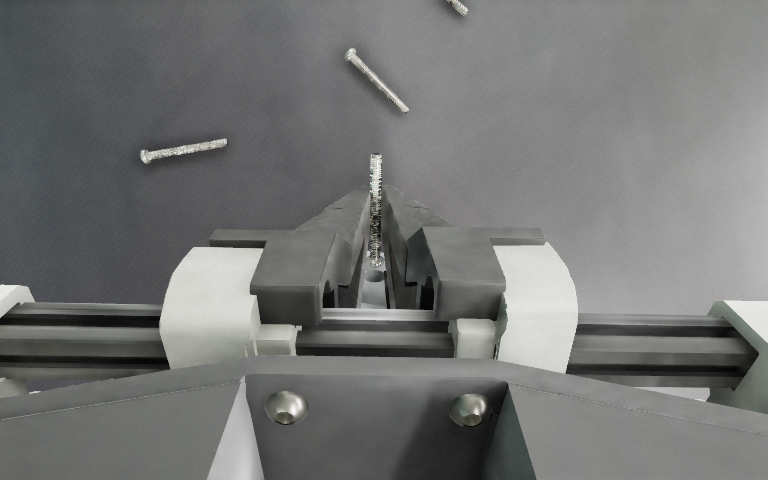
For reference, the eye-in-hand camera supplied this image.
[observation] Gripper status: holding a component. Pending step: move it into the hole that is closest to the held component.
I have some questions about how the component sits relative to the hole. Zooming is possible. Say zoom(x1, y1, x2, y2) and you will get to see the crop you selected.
zoom(330, 180, 450, 300)
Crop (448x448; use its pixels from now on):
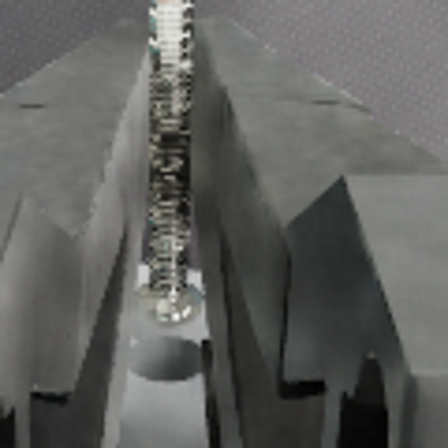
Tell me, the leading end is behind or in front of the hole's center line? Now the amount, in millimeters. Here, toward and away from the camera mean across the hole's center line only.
4.0 mm behind
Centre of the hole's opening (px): [166, 358]
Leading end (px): [167, 318]
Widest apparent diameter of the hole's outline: 84 px
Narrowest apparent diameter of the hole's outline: 46 px
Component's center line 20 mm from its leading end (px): [170, 136]
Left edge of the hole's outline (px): [124, 358]
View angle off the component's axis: 60°
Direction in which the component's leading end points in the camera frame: [-0.02, 0.89, 0.46]
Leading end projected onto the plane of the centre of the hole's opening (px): [167, 337]
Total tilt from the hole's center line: 1°
